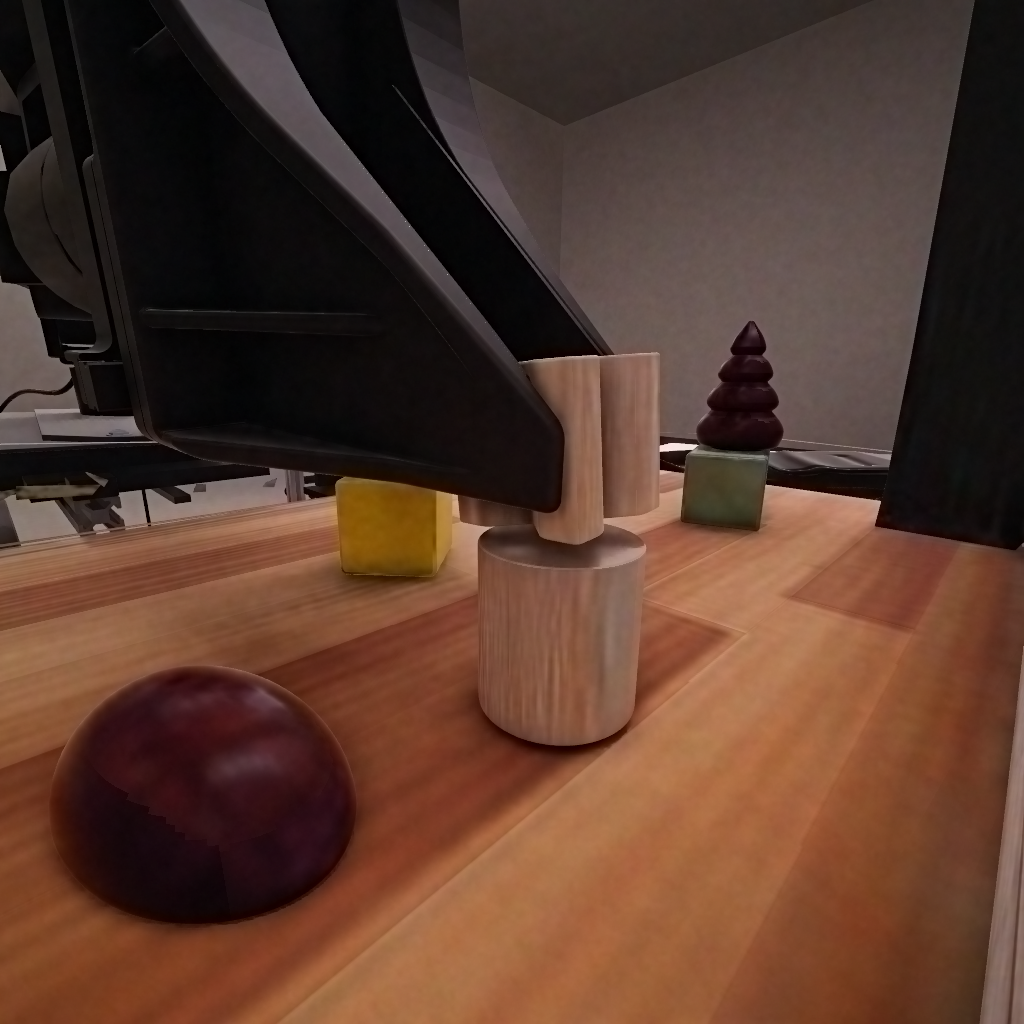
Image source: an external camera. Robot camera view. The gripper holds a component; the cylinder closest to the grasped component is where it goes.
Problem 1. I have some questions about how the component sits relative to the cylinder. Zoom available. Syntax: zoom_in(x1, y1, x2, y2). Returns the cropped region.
zoom_in(380, 300, 690, 610)
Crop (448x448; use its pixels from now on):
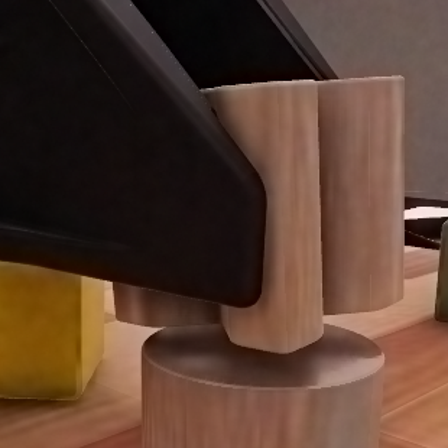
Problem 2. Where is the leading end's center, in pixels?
(260, 309)
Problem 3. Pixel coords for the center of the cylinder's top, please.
(261, 345)
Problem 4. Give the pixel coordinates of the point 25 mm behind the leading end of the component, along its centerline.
(249, 87)
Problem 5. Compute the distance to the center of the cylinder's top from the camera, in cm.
9.0 cm
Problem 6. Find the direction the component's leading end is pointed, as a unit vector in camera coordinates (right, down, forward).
[0.07, 0.96, 0.25]
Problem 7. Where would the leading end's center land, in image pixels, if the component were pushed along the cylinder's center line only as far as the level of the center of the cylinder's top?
(258, 344)
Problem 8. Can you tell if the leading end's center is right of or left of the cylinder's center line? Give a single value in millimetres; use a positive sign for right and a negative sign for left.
-0.3
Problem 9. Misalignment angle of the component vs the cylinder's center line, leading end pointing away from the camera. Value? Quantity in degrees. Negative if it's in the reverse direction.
+1
